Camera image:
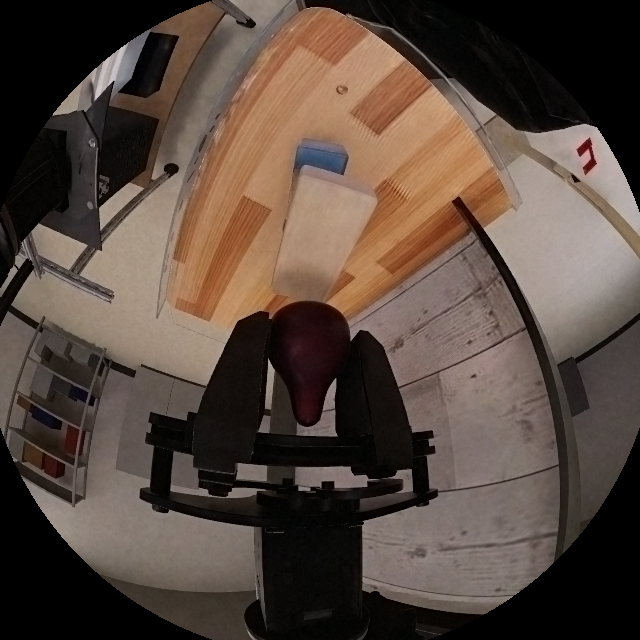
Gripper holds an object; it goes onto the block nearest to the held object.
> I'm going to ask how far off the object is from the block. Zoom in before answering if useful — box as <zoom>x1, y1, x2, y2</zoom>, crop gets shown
<zoom>160, 120, 540, 500</zoom>
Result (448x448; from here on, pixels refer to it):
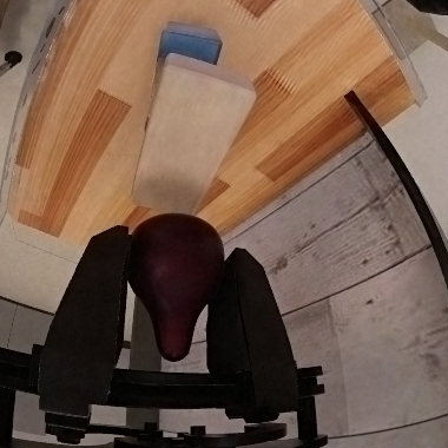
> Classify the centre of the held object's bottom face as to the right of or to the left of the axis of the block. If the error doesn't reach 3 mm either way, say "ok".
ok
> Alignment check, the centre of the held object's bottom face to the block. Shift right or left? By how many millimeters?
1.4 mm right
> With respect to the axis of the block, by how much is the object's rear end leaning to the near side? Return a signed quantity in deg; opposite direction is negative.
-0.7
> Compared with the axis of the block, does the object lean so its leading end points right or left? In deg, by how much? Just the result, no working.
0.9° left
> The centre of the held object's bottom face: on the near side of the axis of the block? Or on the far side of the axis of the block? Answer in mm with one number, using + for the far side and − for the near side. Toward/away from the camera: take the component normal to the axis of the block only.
17.6
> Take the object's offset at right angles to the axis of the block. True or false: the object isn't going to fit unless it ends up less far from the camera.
True
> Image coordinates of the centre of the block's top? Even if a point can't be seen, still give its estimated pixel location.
(182, 157)
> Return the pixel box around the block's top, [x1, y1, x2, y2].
[128, 65, 260, 218]
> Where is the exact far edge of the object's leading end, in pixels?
(175, 252)
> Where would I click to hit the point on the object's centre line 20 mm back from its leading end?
(174, 286)
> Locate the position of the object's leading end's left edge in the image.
(137, 232)
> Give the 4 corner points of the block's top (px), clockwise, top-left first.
(164, 65), (260, 95), (194, 218), (128, 205)
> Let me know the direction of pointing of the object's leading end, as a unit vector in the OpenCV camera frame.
[-0.01, -0.83, 0.56]
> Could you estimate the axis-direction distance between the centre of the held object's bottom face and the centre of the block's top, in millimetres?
19.5
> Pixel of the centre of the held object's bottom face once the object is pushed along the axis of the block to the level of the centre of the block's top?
(177, 192)
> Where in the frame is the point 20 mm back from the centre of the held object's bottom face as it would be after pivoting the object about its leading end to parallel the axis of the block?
(173, 285)
